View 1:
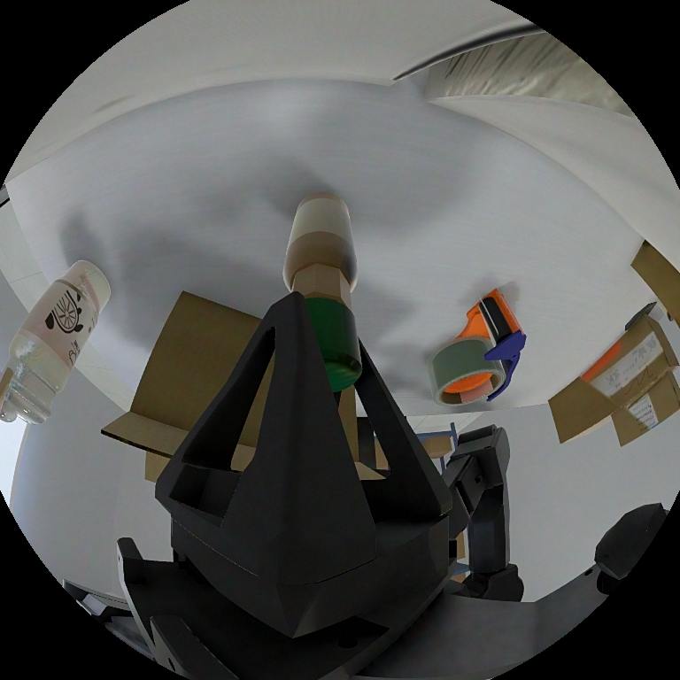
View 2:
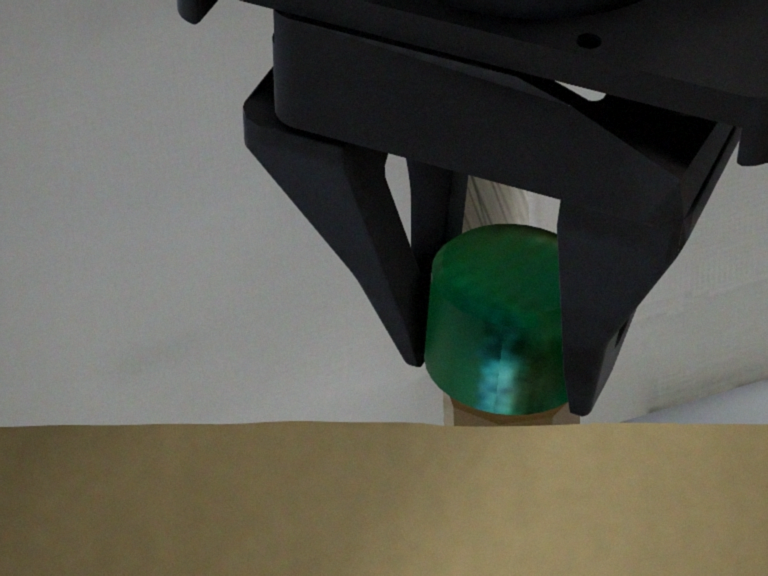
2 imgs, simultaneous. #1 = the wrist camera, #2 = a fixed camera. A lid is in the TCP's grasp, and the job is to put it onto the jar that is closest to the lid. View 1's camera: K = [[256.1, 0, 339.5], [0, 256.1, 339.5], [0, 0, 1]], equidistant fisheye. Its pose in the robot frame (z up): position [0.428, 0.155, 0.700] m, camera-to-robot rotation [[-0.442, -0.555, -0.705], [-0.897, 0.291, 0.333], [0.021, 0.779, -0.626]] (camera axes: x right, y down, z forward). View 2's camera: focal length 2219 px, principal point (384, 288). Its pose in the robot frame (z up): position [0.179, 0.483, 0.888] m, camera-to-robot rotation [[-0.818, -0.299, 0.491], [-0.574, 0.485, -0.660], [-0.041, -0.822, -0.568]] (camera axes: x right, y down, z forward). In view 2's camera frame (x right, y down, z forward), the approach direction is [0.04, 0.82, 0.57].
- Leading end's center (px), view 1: (316, 325)
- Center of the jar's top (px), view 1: (318, 316)
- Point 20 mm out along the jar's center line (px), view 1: (317, 357)
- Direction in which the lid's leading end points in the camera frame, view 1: [-0.07, -0.82, 0.56]
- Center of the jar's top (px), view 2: (511, 382)
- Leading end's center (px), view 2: (506, 361)
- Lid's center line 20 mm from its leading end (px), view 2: (513, 278)
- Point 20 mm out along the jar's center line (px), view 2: (510, 297)
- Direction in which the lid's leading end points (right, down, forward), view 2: [-0.04, 0.80, 0.60]
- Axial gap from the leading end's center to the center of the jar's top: 5.1 mm
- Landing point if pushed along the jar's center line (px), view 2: (506, 382)
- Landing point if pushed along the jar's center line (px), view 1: (316, 316)
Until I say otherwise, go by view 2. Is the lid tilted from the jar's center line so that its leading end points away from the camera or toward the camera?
Away
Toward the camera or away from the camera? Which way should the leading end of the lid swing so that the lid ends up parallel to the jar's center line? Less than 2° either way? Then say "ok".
Toward
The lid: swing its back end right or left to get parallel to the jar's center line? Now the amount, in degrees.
Left, 4.7°
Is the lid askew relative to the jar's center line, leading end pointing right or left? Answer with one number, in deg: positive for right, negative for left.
-4.7
